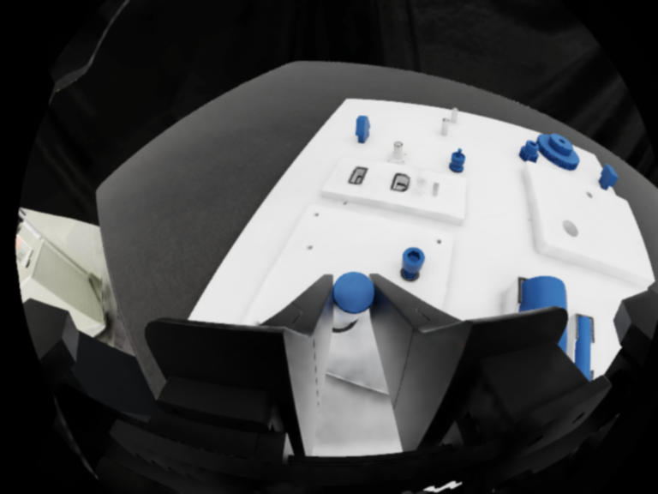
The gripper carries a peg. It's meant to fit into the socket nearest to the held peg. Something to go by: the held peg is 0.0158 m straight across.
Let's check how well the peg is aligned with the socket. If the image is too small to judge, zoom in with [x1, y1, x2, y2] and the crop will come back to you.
[280, 220, 410, 350]
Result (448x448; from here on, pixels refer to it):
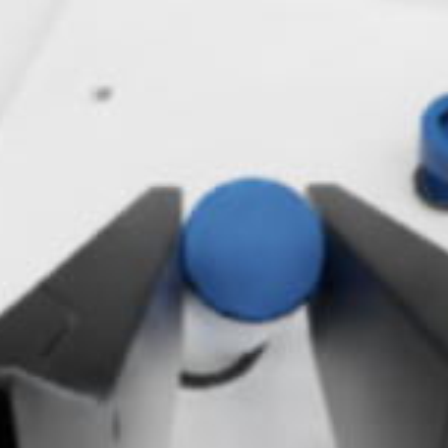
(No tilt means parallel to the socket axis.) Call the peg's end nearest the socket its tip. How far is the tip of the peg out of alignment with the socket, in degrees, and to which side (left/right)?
4 degrees, left
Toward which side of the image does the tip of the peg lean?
Left
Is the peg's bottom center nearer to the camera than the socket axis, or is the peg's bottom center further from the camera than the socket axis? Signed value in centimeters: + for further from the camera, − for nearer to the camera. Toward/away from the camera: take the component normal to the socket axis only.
0.0
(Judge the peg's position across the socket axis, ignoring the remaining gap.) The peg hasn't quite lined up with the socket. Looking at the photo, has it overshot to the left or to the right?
It has overshot to the right.
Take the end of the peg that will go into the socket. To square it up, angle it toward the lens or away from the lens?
Toward the lens
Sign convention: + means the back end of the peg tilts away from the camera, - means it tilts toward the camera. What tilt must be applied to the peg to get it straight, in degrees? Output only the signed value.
+16
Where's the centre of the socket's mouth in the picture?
(203, 326)
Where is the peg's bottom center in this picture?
(231, 306)
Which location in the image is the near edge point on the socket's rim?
(216, 373)
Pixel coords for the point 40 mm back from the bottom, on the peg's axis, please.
(248, 263)
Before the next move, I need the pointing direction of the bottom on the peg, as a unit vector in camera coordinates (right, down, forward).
[0.02, 0.36, 0.93]
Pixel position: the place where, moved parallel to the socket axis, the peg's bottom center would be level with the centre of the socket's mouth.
(233, 317)
